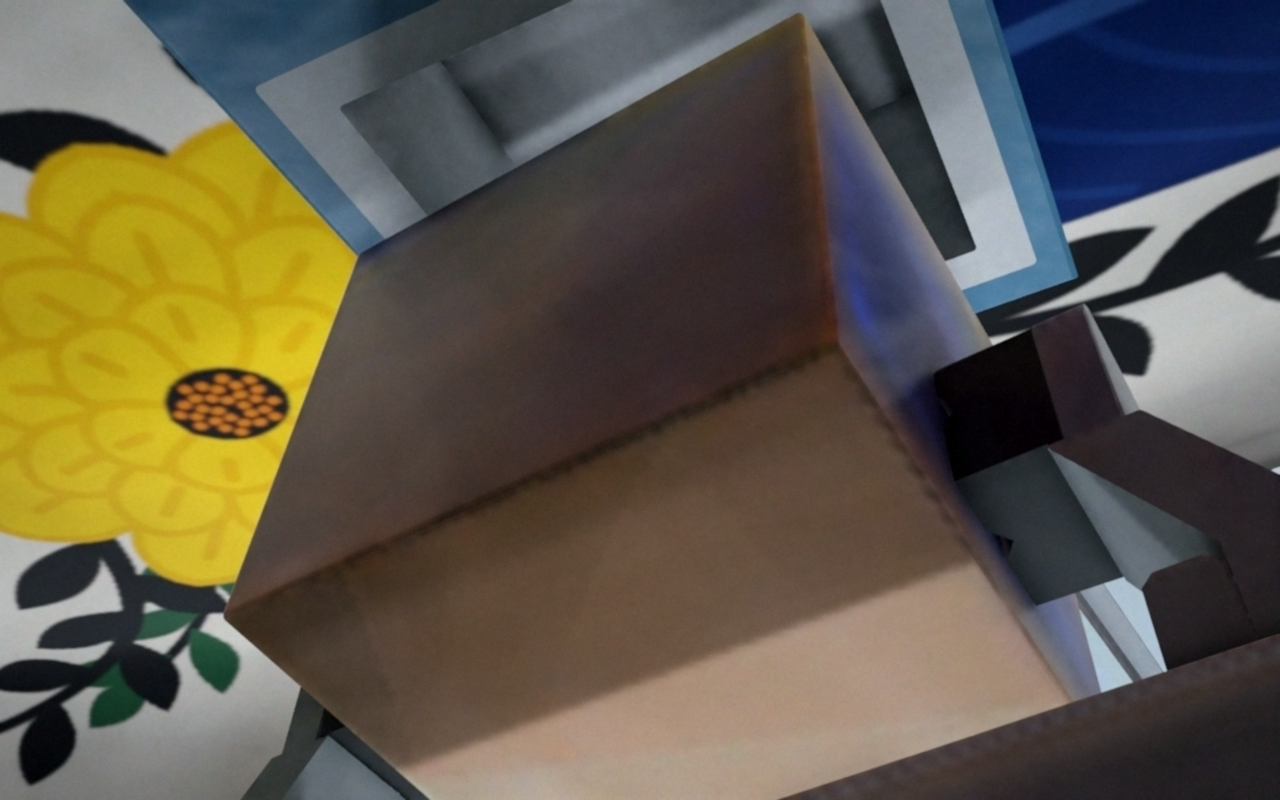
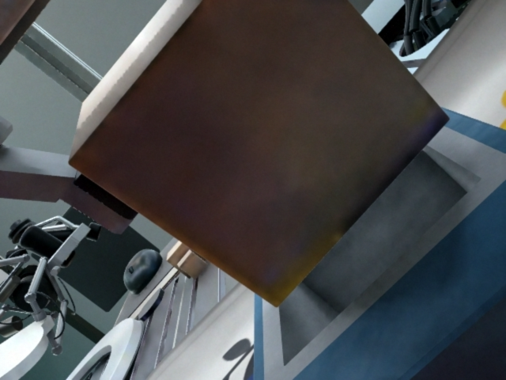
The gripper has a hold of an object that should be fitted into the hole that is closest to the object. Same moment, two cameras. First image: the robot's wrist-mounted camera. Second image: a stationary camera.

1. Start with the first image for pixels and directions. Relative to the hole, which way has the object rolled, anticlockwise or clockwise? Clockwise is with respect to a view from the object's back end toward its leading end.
Anticlockwise
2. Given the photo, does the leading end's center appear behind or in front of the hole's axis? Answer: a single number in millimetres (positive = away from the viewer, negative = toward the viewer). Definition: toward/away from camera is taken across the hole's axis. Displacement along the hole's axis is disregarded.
9
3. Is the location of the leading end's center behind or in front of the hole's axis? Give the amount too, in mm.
Behind, 9 mm
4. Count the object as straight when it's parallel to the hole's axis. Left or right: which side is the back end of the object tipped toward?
Left
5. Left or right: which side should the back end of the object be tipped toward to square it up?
Right
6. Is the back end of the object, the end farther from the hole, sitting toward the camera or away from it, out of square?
Toward the camera
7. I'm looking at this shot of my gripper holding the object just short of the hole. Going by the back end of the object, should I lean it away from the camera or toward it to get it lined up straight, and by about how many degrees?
Away from the camera, 13°
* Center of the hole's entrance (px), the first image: (682, 184)
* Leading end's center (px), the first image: (699, 327)
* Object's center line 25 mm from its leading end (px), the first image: (695, 464)
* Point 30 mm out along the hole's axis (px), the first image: (711, 369)
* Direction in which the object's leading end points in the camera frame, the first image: [0.05, -0.63, 0.78]
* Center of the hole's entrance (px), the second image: (352, 229)
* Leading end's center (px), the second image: (315, 175)
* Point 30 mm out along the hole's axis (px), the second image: (270, 157)
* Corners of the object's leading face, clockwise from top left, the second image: (342, 79), (452, 119), (277, 309), (225, 212)
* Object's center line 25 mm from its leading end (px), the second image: (252, 119)
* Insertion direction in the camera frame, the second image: [0.75, 0.64, 0.18]
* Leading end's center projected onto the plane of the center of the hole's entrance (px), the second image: (354, 210)
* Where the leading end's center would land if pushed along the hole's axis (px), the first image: (685, 236)
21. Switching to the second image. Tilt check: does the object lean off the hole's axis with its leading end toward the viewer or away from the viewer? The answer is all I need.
Away
